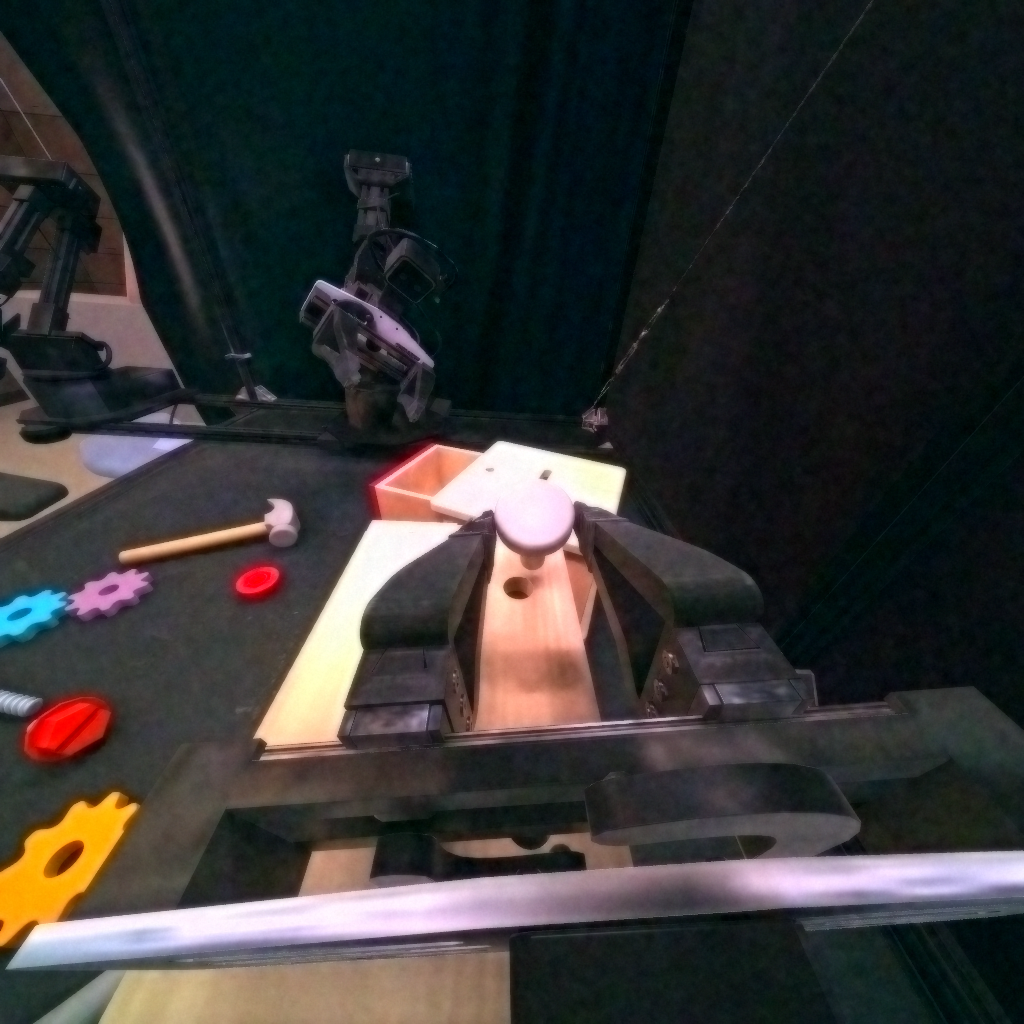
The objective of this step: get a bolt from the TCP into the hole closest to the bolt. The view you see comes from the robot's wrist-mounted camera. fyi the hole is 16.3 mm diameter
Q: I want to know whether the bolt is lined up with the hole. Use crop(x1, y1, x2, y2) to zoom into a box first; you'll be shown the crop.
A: crop(430, 430, 640, 640)
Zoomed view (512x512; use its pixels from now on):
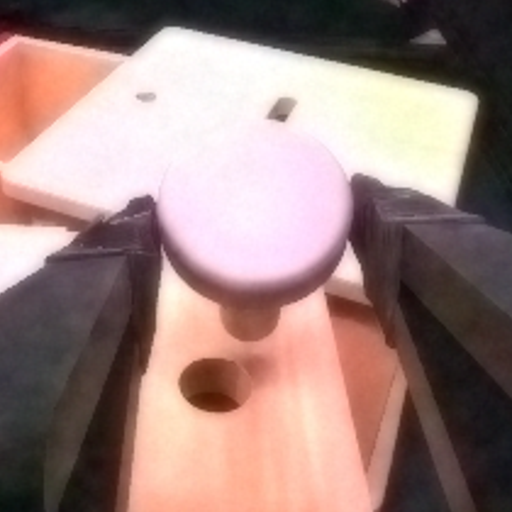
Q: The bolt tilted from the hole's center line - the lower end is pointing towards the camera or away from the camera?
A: away
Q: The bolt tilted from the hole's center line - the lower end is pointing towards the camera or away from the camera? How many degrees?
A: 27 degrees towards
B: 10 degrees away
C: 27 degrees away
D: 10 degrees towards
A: C
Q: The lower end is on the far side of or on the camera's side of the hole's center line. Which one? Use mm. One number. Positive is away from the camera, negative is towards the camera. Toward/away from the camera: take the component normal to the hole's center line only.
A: +12.7
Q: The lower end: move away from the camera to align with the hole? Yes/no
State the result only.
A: no
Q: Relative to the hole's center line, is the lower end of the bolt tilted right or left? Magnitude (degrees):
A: right, 2 degrees
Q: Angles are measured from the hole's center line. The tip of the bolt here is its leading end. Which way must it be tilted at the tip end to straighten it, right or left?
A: left
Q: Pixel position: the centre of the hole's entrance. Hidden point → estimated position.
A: (215, 384)
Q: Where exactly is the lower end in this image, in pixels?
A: (249, 313)
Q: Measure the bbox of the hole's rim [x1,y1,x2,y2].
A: [179, 357, 251, 412]
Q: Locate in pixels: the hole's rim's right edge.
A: (251, 389)
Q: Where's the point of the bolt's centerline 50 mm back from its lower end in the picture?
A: (254, 211)
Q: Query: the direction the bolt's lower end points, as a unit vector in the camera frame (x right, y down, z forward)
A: [0.04, 0.48, 0.88]
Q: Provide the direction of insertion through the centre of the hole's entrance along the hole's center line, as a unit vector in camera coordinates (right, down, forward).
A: [-0.07, 0.82, 0.57]
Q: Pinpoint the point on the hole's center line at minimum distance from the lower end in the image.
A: (219, 349)
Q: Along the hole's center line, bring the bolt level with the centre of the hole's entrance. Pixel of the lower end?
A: (244, 347)
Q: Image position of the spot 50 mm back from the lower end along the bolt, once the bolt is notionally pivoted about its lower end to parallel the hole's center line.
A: (275, 123)
